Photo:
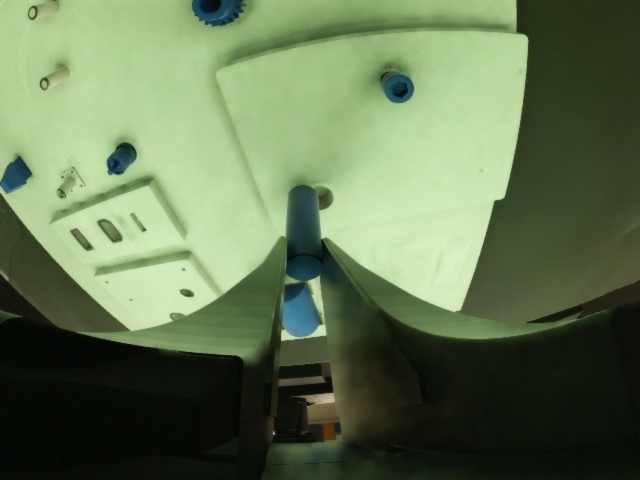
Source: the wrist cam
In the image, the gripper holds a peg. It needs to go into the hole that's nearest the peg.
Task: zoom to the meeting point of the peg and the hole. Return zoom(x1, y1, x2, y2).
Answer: zoom(220, 150, 360, 290)
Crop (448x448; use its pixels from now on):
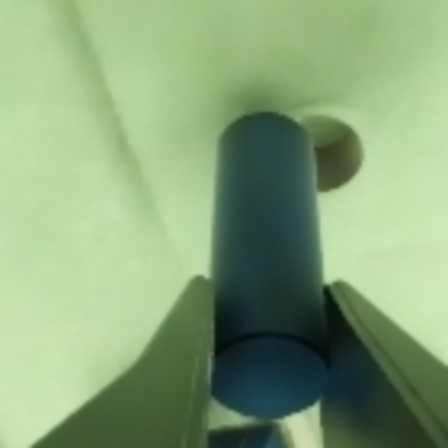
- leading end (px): [265, 151]
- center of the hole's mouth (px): [314, 155]
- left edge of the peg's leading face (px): [216, 154]
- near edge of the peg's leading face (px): [262, 110]
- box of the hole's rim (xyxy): [266, 115, 363, 192]
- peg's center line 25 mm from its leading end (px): [266, 249]
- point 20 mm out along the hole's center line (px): [321, 232]
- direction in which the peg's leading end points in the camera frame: [-0.05, -0.67, 0.74]
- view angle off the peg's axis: 33.9 degrees
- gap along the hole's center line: 0.6 cm
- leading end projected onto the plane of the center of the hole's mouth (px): [264, 129]
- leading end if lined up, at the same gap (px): [316, 178]
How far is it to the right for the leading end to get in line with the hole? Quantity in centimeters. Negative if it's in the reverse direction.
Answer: +0.8
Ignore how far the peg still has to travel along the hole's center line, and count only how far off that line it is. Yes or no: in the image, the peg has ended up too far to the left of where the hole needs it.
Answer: Yes
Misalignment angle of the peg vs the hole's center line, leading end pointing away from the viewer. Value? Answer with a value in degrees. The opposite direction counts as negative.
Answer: +3.0
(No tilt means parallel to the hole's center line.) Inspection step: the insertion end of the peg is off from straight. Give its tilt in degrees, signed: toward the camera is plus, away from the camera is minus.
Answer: -3.0°
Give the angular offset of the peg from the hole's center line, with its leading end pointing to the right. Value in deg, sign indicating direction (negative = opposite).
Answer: 0.0
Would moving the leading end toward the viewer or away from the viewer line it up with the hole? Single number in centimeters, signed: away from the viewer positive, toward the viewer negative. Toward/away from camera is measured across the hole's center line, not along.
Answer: +0.6
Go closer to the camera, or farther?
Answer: Farther.
